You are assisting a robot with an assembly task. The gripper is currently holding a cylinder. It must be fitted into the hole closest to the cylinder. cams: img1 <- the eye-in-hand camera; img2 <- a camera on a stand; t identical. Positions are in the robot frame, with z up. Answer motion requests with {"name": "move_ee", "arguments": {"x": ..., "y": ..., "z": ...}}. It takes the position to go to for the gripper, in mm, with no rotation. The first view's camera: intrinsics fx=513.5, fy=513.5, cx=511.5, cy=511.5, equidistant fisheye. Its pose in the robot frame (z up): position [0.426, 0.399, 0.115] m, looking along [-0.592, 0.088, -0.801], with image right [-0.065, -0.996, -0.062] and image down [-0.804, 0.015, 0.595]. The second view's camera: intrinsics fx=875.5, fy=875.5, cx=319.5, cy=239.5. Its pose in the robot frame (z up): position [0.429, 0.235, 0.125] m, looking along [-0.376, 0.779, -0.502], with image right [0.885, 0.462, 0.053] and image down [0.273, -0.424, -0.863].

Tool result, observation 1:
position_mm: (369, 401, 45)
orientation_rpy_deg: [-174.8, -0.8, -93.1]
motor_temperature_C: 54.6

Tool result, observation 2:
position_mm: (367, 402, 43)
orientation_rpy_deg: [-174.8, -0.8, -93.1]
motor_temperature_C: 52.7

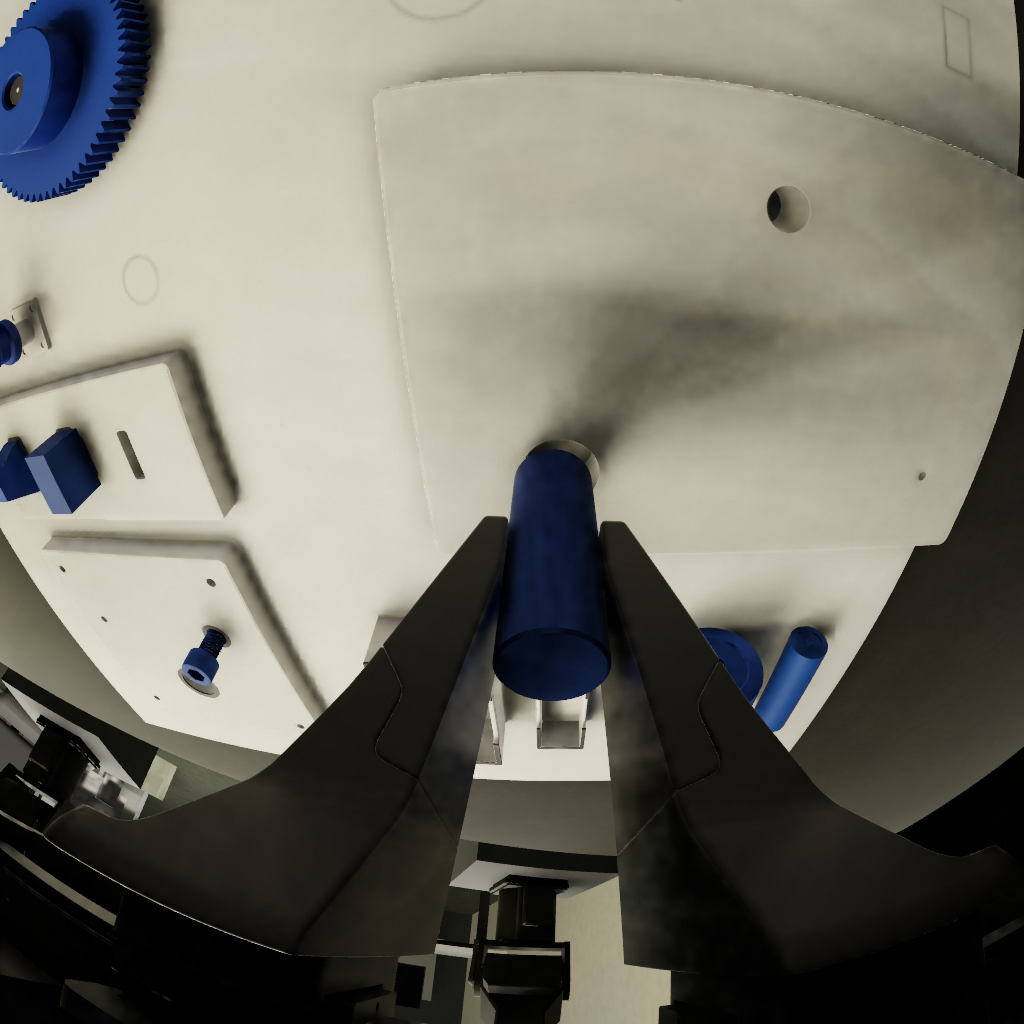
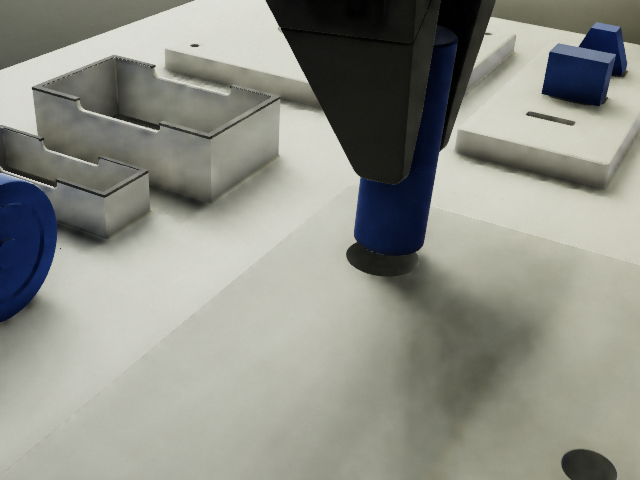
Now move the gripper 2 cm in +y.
{"name": "move_ee", "arguments": {"x": 367, "y": 422, "z": 43}}
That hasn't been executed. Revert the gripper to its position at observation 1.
{"name": "move_ee", "arguments": {"x": 369, "y": 401, "z": 45}}
